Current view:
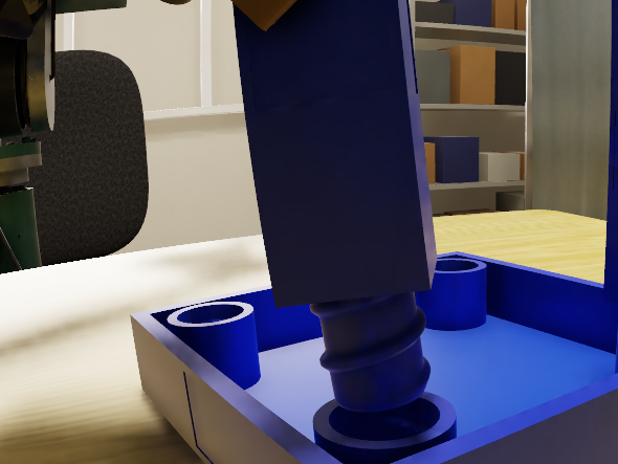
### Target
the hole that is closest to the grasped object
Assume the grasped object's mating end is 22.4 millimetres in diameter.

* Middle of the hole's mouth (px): (384, 415)
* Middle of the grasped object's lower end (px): (381, 393)
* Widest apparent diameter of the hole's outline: 112 px
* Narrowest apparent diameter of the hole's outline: 47 px
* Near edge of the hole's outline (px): (386, 440)
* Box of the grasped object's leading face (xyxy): [335, 375, 427, 413]
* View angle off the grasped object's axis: 68°
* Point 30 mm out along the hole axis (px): (377, 280)
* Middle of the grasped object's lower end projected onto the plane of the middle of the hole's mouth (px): (383, 416)
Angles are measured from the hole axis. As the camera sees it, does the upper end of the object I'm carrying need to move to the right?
Yes
